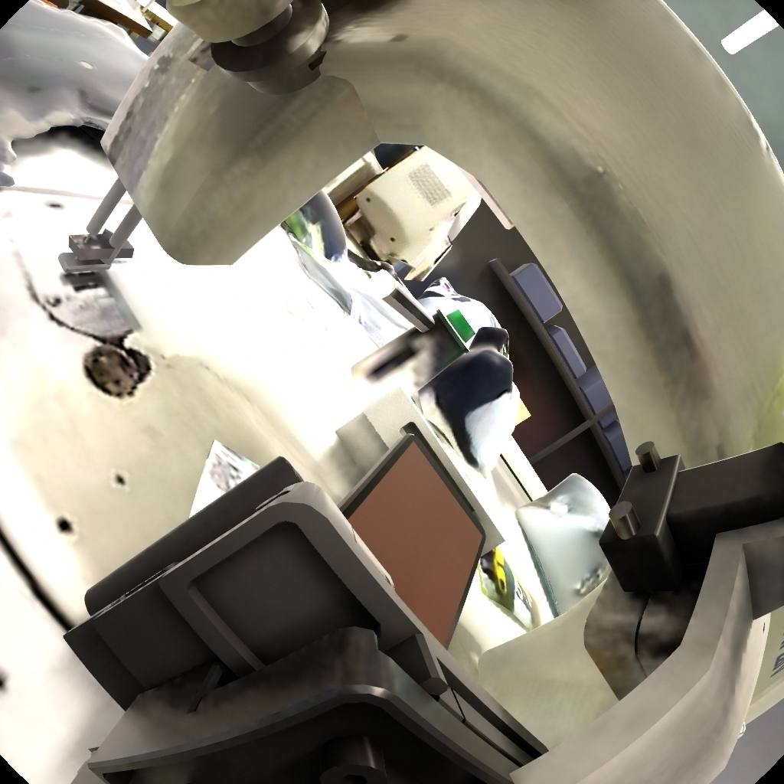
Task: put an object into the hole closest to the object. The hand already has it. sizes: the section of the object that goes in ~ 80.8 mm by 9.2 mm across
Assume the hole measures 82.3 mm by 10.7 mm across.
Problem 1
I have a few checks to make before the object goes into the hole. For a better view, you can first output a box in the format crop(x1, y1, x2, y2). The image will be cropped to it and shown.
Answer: crop(380, 380, 610, 610)
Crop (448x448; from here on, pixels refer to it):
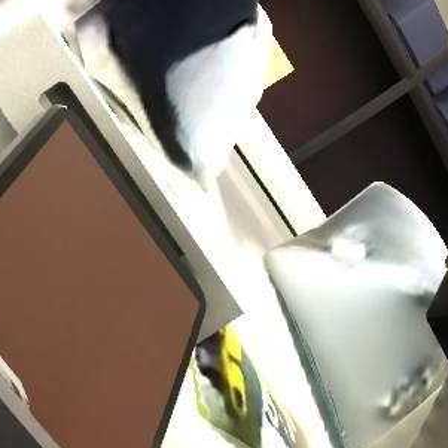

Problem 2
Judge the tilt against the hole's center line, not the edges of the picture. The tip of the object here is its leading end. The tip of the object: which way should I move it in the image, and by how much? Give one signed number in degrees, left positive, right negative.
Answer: 24.2°

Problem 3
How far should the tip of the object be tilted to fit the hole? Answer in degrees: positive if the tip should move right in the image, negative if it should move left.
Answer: -24.2°

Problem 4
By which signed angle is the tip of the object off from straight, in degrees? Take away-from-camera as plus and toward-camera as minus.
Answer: -11.2°

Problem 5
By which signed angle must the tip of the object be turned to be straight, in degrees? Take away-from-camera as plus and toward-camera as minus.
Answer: +11.2°

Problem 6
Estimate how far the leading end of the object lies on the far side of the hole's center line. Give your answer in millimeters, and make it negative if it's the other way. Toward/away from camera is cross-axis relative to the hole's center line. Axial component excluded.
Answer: 1.4

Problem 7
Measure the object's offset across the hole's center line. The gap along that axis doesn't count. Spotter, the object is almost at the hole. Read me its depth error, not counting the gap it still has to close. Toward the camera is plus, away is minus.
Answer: -1.4 mm
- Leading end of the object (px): (131, 207)
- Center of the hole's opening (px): (122, 193)
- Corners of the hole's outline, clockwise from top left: (35, 97), (63, 78), (203, 281), (176, 298)
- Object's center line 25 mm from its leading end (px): (106, 255)
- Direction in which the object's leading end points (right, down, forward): [0.39, -0.31, 0.87]
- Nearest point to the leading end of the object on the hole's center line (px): (126, 204)
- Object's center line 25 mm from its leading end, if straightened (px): (139, 233)
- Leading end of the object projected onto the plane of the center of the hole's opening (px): (127, 196)
